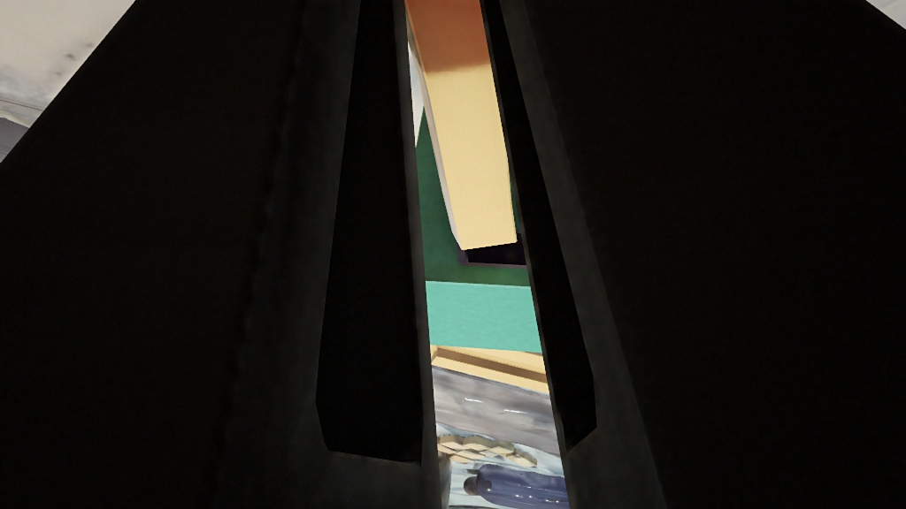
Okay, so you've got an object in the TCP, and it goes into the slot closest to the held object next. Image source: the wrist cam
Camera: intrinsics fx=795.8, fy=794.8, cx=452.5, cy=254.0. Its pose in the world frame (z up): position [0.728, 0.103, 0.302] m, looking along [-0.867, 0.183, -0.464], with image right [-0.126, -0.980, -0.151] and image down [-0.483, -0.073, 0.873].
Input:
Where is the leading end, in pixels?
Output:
(484, 237)

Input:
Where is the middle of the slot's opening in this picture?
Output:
(496, 247)

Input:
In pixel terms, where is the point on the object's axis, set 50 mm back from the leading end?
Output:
(450, 65)

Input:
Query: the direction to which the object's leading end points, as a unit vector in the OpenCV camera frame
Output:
[0.12, 0.39, 0.91]

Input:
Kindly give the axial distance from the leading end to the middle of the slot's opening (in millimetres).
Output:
4 mm

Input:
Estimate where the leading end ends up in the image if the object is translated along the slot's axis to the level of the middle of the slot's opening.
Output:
(486, 249)

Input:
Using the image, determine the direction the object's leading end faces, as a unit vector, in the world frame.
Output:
[-0.99, 0.02, -0.10]

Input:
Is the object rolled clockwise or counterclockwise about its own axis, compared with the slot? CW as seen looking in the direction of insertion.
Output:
Counterclockwise

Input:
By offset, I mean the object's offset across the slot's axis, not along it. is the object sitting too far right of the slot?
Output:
no

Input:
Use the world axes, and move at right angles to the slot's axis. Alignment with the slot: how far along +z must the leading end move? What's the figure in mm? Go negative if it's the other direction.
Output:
-1

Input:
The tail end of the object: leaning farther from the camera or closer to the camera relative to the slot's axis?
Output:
Closer

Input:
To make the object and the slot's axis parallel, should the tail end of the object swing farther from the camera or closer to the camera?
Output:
Farther
